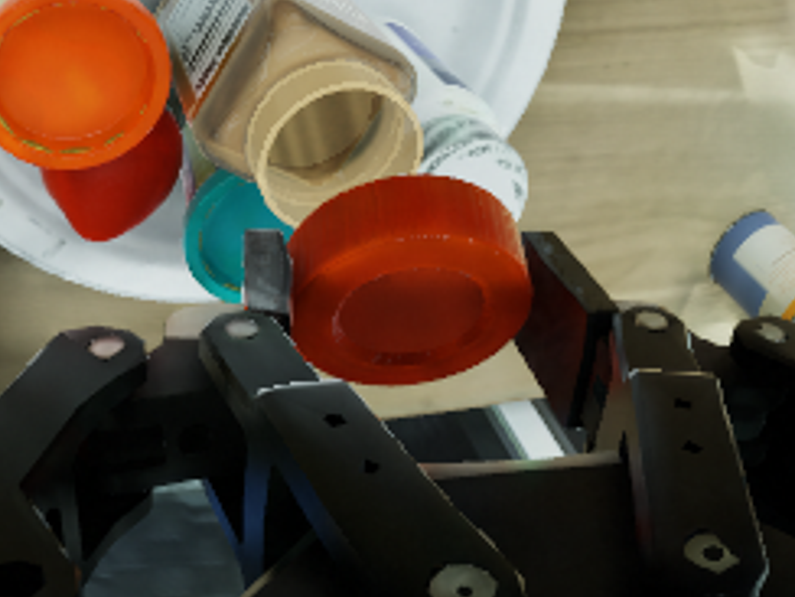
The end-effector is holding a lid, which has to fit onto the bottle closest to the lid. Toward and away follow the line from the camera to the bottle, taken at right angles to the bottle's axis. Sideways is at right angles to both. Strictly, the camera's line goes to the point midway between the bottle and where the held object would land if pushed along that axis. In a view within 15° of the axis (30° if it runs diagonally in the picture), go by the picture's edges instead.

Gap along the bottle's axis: 32.8 mm
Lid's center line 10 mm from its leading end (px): (409, 302)

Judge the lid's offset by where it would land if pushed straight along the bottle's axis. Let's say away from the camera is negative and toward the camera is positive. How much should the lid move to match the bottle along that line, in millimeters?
+2.2 mm

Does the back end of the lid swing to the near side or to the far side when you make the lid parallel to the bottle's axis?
Near side
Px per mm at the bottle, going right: 4.7
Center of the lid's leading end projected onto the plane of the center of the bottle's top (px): (345, 169)
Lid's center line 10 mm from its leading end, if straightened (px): (422, 292)

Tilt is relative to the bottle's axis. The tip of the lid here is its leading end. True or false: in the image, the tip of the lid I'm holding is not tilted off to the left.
True

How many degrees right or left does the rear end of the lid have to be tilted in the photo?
17° right.
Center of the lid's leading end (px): (402, 259)
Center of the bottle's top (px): (343, 161)
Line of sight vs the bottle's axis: 36 degrees
